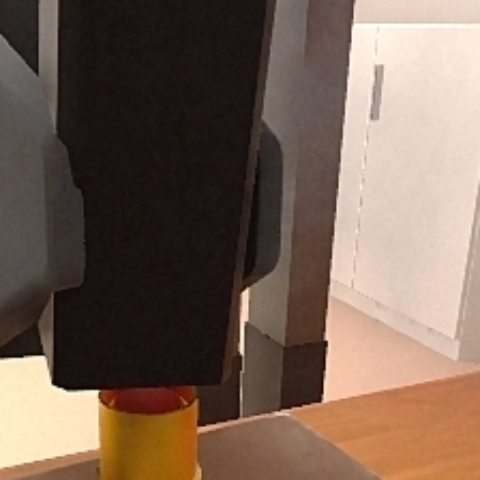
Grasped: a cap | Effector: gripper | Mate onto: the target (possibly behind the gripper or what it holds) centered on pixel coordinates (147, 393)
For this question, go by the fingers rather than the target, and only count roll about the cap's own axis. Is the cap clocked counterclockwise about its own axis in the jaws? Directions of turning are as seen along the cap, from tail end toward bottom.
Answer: no

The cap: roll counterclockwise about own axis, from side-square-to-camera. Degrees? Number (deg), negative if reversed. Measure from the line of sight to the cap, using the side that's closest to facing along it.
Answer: 13

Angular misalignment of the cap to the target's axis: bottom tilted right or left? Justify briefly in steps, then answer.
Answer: Bottom at [128, 348]
30 mm back along its center line: [144, 94]
If it were straight, that would be at [124, 92]
The difference has a component of 20.4 px right
At about 9.32 px/mm, that's 20.4 / 9.32 = 2.2 mm
Its tail end leans asin(2.2 / 30) = 4° that way, so its bottom points left
So: left

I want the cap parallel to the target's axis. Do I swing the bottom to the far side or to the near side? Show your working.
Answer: If it were straight, the cap would be seen about 68° from end-on
It's seen about 65° from end-on
Its tail end leans 68 - 65 = 3° to the near side, so its bottom points to the far side
So: near side

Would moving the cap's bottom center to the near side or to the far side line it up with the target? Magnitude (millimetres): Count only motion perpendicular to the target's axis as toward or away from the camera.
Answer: far side, 3.8 mm

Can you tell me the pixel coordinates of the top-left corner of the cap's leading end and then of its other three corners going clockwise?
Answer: [36, 317], [188, 314], [234, 384], [53, 392]

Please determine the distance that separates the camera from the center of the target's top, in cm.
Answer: 10.3 cm

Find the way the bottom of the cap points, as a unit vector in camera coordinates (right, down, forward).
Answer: [-0.08, 0.90, 0.42]

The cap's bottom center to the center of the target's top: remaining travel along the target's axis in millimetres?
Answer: 8.0 mm

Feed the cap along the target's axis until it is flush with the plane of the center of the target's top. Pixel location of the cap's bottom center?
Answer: [129, 407]
